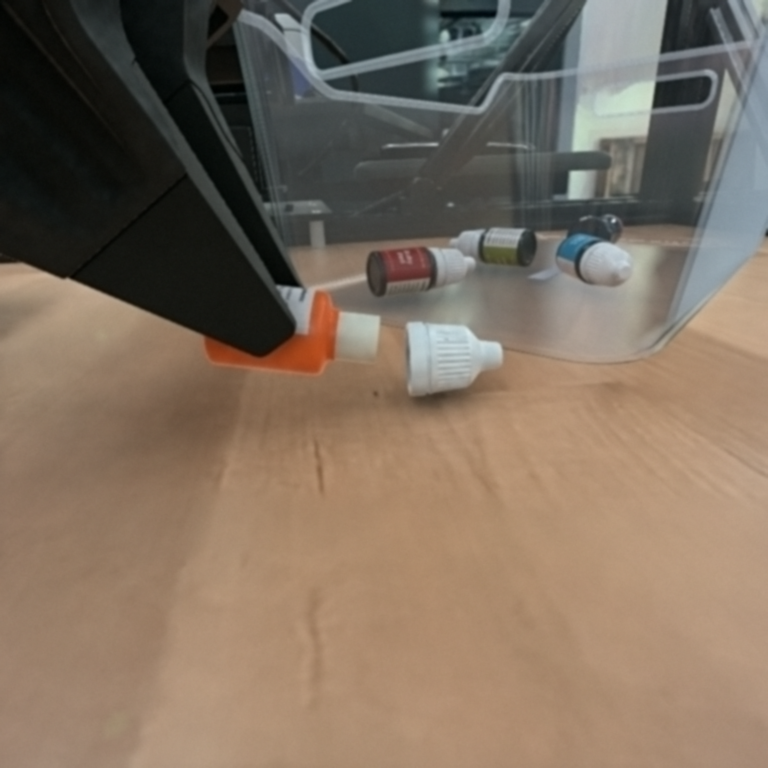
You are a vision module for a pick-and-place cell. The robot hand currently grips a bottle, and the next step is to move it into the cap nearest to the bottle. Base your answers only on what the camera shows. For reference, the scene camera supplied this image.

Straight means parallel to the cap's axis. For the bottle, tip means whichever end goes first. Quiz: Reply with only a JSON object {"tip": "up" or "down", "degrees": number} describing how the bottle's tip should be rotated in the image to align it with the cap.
{"tip": "up", "degrees": 9}
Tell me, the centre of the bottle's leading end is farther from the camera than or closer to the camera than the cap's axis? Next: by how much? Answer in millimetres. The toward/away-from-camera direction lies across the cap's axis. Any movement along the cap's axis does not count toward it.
Hard to tell from this view: probably between 10.0 mm closer and 5.0 mm farther. I'd look again from closer, or from another side.
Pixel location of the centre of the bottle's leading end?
(377, 340)
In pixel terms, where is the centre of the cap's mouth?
(408, 359)
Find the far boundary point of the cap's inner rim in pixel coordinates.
(406, 358)
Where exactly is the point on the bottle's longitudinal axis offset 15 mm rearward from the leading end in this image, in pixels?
(310, 332)
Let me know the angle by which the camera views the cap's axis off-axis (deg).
86°
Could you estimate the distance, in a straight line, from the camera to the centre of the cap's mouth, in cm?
11.8 cm
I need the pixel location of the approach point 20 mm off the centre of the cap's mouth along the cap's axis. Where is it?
(322, 363)
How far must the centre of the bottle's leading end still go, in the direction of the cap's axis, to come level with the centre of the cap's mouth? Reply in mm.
7.1 mm
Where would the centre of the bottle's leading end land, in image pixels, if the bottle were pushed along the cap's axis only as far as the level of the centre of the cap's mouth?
(408, 338)
